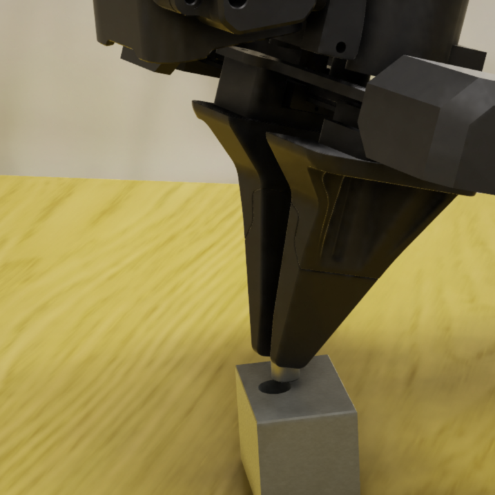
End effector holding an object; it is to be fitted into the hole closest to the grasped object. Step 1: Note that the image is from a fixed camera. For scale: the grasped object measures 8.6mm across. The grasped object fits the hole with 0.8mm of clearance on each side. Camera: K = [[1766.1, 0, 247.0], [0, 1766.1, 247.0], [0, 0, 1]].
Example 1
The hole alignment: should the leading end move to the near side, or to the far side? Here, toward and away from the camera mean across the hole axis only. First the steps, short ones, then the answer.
Leading end at (285, 377), hole at (274, 386)
Gap along the axis ≈ 1.1 mm
Pushed straight in, it lands at (285, 380)
Its miss has a component of 5.5 px to the far side
Scale that way ≈ 1.38 px/mm
Offset = 5.5 / 1.38 = 4.0 mm
So: near side

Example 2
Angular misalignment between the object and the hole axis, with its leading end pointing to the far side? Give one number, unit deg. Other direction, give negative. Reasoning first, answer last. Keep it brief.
Leading end at (285, 377)
10 mm back along its center line: (284, 347)
If it were straight, that would be at (284, 347)
The difference has a component of 0.3 px to the far side
At about 1.32 px/mm, that's 0.3 / 1.32 = 0.2 mm
Its upper end leans asin(0.2 / 10) = 1° that way, so its leading end points to the near side
So: -1

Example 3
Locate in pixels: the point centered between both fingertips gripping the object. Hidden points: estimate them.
(282, 362)

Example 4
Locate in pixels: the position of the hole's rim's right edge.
(291, 385)

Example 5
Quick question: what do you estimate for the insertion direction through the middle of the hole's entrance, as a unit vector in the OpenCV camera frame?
[0.06, 0.94, 0.35]

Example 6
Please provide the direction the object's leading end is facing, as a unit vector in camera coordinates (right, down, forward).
[0.05, 0.95, 0.32]

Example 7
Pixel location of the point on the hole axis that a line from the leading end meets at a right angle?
(274, 383)

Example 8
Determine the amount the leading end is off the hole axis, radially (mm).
5.3 mm

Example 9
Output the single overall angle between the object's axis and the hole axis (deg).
2 degrees
